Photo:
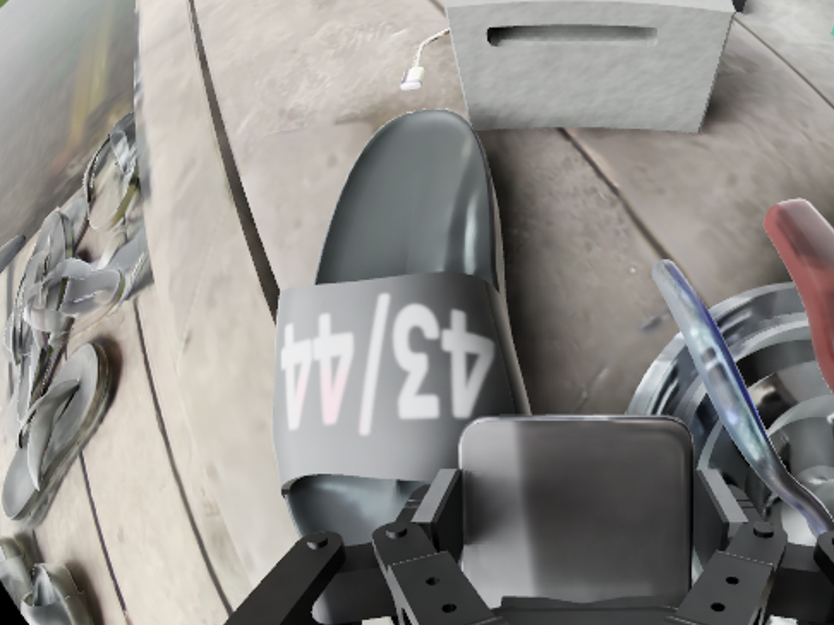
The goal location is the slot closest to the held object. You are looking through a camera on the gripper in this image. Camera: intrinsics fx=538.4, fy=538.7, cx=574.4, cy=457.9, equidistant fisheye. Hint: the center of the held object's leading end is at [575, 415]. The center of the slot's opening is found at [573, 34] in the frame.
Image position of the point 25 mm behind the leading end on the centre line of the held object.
[576, 497]
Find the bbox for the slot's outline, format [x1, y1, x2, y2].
[487, 24, 659, 47]
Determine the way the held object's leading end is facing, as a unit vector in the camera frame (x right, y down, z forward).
[0.00, -1.00, 0.00]
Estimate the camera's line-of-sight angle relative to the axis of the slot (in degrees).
36
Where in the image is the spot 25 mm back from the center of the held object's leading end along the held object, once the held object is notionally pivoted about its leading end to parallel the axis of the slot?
[576, 497]
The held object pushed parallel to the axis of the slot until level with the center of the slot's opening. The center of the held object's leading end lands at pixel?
[572, 46]
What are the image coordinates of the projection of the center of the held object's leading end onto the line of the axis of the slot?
[576, 409]
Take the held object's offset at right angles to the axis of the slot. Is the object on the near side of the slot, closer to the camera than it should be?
No
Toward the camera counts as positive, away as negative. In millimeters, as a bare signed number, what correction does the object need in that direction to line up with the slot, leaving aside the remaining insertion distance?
7
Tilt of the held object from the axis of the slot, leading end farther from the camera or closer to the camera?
Closer
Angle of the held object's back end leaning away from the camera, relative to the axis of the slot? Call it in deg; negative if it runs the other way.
9
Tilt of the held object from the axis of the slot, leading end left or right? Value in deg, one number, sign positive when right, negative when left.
0
